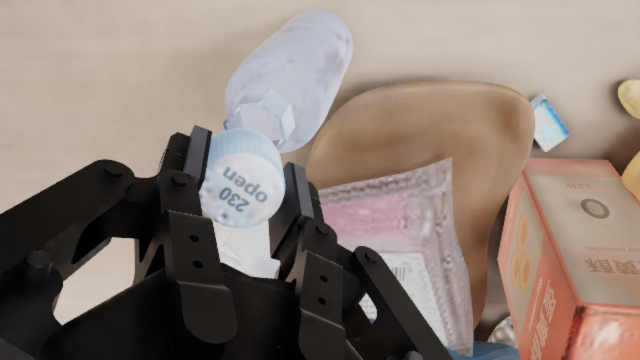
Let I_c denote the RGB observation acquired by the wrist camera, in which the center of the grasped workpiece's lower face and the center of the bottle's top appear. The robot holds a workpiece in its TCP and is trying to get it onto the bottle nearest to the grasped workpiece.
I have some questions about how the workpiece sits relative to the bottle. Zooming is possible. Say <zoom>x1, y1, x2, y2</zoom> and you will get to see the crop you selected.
<zoom>140, 50, 310, 220</zoom>
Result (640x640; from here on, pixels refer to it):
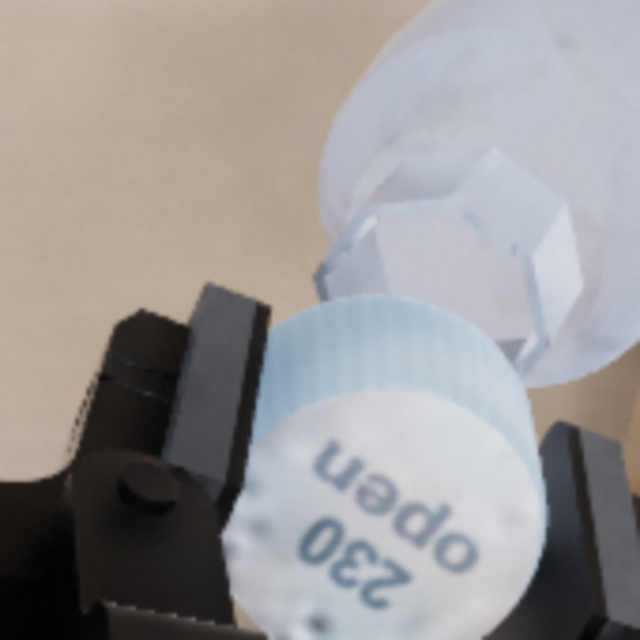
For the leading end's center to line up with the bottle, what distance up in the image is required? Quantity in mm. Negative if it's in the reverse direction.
6.4
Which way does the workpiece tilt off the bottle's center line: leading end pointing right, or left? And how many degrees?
left, 20°
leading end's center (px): x=374, y=439
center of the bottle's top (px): x=430, y=310
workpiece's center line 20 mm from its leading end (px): x=381, y=524
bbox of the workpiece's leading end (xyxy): [212, 290, 531, 577]
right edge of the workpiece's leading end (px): x=532, y=428
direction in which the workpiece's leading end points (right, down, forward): [-0.17, -0.44, 0.88]
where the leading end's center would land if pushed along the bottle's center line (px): x=428, y=361
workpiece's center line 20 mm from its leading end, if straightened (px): x=312, y=529
